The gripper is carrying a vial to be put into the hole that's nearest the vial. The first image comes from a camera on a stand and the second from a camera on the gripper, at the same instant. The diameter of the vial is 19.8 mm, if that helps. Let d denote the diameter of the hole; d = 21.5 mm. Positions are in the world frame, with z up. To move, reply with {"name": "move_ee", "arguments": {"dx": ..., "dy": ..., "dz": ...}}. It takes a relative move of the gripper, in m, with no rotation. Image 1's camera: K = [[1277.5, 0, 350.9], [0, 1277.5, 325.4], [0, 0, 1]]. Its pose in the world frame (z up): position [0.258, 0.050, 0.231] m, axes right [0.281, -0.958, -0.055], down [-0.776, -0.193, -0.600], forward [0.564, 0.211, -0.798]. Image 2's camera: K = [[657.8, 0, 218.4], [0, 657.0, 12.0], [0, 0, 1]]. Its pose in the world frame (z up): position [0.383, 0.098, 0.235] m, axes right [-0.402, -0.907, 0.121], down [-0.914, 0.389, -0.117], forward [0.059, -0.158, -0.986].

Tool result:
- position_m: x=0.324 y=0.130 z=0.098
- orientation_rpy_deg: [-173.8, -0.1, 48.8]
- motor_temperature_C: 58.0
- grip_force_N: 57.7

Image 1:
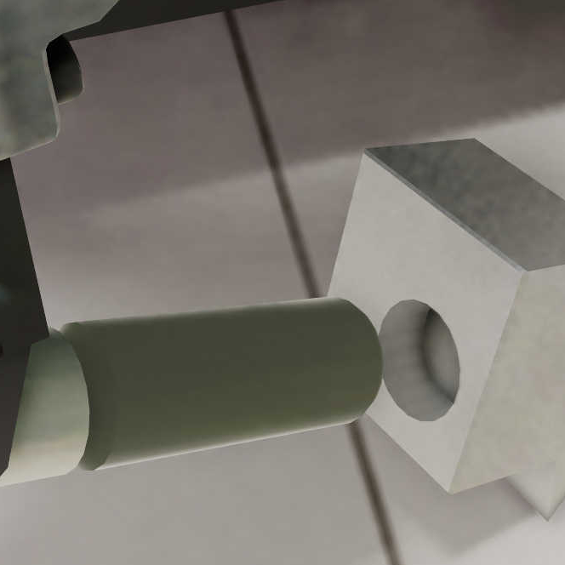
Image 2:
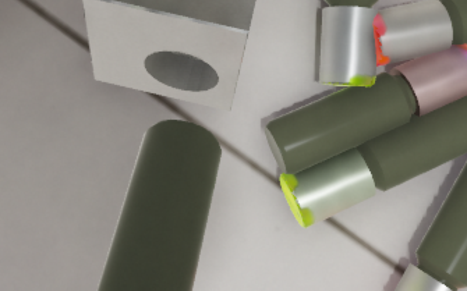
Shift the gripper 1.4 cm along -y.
{"name": "move_ee", "arguments": {"dx": 0.000, "dy": -0.014, "dz": 0.000}}
